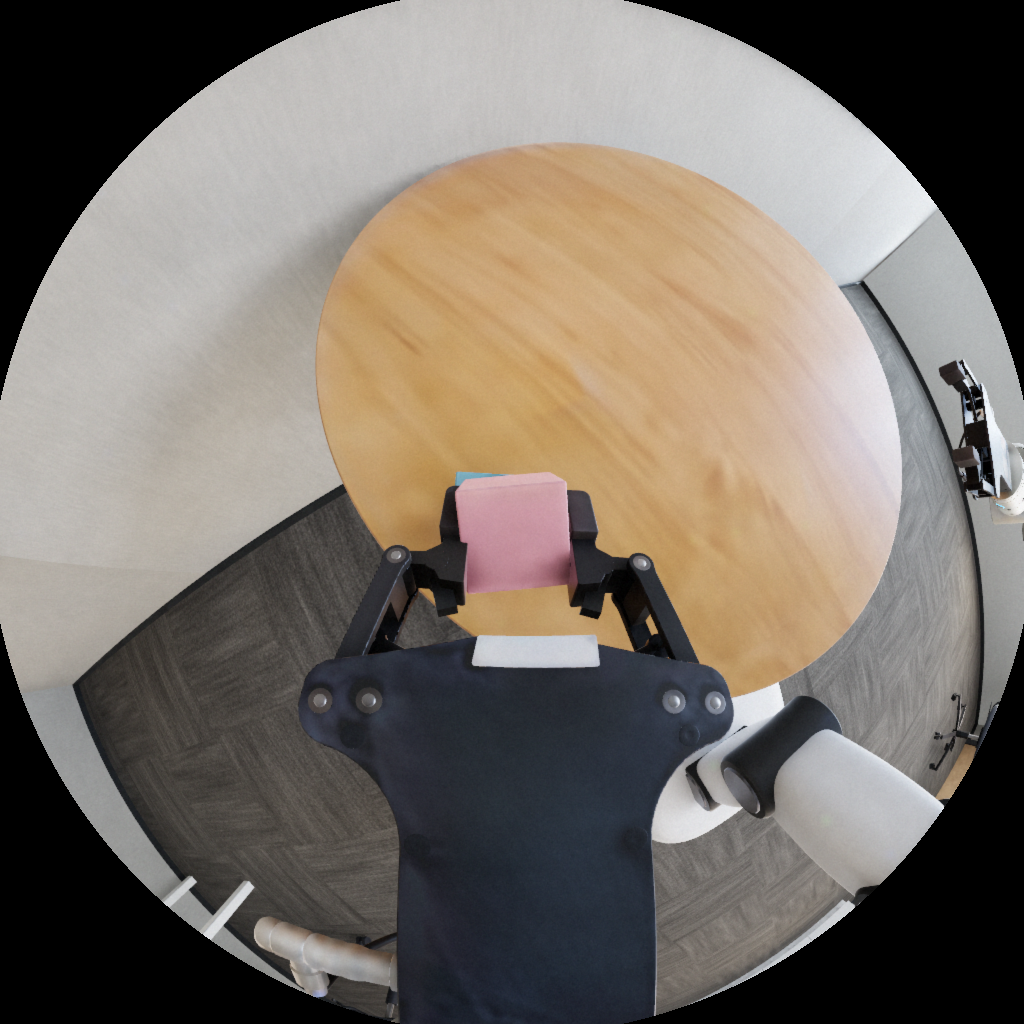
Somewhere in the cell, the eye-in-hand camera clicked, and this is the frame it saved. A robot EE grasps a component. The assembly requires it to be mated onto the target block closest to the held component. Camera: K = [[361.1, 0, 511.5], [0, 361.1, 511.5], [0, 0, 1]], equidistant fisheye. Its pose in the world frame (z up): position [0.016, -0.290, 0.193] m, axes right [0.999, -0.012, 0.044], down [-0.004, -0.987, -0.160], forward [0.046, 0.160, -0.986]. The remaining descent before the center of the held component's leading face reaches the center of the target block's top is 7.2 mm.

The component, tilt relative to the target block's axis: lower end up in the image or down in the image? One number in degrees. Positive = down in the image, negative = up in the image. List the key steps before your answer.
Lower end at x=511, y=517
30 mm back along its center line: x=515, y=540
If it were straight, that would be at x=515, y=501
The difference has a component of 37.8 px down in the image
At about 3.65 px/mm, that's 37.8 / 3.65 = 10.4 mm
Its back end leans asin(10.4 / 30) = 20° that way, so its lower end points up in the image
Answer: -20
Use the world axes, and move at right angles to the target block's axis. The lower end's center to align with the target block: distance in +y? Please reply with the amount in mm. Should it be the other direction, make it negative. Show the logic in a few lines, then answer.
Move right ≈ -6.7 mm, along [1.00, -0.01, 0.00]
Move down in the image ≈ -3.0 mm, along [-0.01, -1.00, 0.00]
y: -6.7 × -0.01 + -3.0 × -1.0 = 3.1 mm
Answer: 3.1
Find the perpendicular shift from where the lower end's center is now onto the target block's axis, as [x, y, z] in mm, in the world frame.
[-6.7, 3.1, 0.0]
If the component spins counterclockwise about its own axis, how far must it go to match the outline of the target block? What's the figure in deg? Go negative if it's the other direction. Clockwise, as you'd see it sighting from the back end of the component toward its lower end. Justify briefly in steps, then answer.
Across its lower end, its midline runs from x=468, y=521 to x=553, y=513
Matched to the target block, that would run from x=468, y=514 to x=553, y=519
So it's rolled about 9° counterclockwise
Answer: -9
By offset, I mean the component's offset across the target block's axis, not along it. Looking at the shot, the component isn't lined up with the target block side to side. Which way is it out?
Right
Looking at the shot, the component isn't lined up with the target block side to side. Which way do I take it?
Left
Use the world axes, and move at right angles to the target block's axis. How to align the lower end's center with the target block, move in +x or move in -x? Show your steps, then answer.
Move right ≈ -6.7 mm, along [1.00, -0.01, 0.00]
Move down in the image ≈ -3.0 mm, along [-0.01, -1.00, 0.00]
x: -6.7 × 1.0 + -3.0 × -0.01 = -6.7 mm
Answer: -x
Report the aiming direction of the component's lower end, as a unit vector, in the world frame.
[0.01, 0.35, -0.94]
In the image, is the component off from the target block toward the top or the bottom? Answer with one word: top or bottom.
bottom
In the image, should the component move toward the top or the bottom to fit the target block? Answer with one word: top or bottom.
top
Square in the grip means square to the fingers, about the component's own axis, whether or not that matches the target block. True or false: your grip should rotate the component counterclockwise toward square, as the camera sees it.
False
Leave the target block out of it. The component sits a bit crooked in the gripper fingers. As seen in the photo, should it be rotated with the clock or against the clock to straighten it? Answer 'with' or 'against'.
with
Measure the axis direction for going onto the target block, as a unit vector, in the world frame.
[0.00, 0.00, -1.00]
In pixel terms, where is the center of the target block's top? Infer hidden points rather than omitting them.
x=492, y=512
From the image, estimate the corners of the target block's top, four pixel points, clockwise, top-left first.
x=455, y=470, x=534, y=475, x=530, y=554, x=449, y=550
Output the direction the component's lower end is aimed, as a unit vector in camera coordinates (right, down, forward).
[-0.04, -0.19, 0.98]
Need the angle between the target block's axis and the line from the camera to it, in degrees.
9°
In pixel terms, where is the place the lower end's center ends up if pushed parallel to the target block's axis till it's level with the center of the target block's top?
x=510, y=520
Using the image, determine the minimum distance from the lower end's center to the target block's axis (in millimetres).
7.4 mm
